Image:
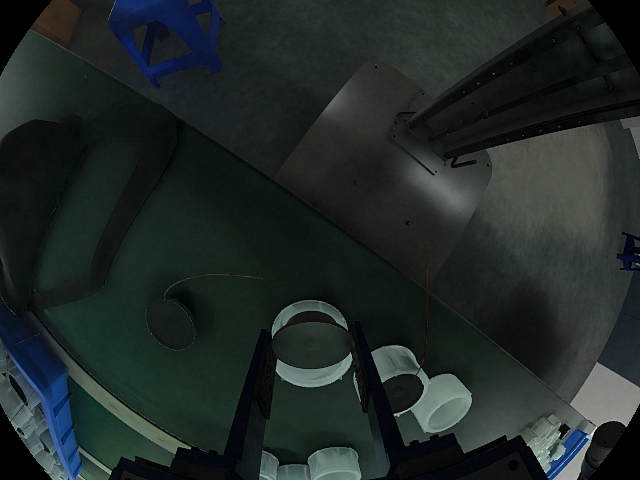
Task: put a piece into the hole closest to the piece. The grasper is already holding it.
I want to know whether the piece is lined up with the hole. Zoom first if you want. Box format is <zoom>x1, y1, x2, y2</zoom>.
<zoom>180, 180, 440, 440</zoom>
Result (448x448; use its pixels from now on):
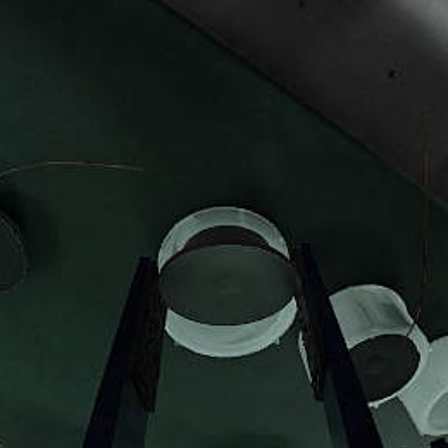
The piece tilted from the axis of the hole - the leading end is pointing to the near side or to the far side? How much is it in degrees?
21° to the near side
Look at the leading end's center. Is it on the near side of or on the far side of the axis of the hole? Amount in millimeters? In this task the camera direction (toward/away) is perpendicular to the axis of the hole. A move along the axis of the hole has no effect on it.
30 mm to the near side
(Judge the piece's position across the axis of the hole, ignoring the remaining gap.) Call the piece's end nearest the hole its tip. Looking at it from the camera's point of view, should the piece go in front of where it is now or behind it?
behind
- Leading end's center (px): (226, 251)
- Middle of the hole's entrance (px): (228, 306)
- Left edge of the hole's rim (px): (171, 310)
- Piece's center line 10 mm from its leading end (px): (227, 270)
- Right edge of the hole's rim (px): (284, 299)
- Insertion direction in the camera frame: [-0.09, -0.13, 0.99]
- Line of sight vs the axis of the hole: 35°
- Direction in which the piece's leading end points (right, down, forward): [-0.06, -0.48, 0.88]
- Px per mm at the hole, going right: 2.3
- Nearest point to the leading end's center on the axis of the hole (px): (228, 312)
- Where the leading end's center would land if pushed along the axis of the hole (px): (225, 245)
